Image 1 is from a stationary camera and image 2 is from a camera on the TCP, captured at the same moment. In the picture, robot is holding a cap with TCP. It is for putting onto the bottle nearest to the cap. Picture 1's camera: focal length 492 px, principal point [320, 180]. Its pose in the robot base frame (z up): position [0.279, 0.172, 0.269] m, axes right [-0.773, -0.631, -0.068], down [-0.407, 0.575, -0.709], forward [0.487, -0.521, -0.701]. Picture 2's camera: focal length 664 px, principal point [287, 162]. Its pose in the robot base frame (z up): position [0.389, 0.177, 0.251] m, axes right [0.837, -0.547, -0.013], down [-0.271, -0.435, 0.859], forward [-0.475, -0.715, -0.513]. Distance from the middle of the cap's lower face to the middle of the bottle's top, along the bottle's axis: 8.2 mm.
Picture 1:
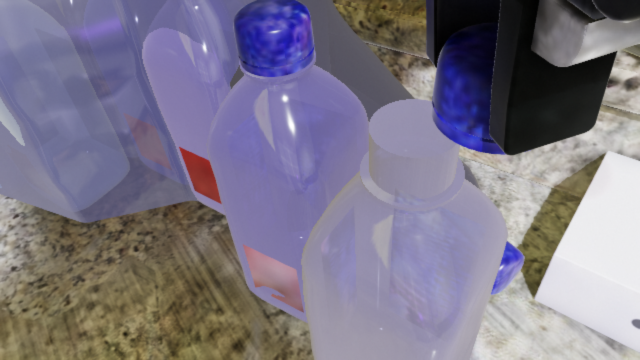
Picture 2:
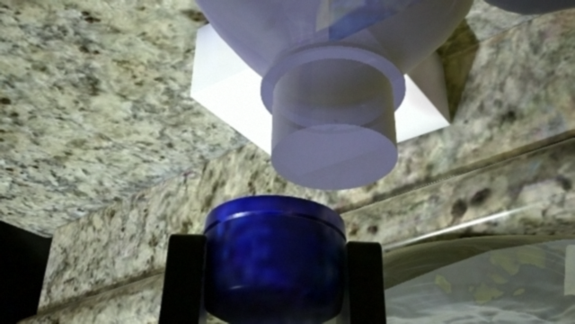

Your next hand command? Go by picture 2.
Move the cap 12.5 mm right and 14.9 mm toward the camera. Then push it straight on.
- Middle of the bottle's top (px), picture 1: [414, 126]
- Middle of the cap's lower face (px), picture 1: [491, 114]
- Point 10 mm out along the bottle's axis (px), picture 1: [417, 96]
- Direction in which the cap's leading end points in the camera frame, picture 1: [0.06, 0.70, 0.71]
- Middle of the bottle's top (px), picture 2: [334, 160]
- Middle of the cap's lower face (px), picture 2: [275, 227]
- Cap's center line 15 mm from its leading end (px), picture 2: [272, 293]
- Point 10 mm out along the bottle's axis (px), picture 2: [335, 203]
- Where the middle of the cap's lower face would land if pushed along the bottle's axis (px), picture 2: [276, 194]
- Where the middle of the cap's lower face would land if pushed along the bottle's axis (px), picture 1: [486, 138]
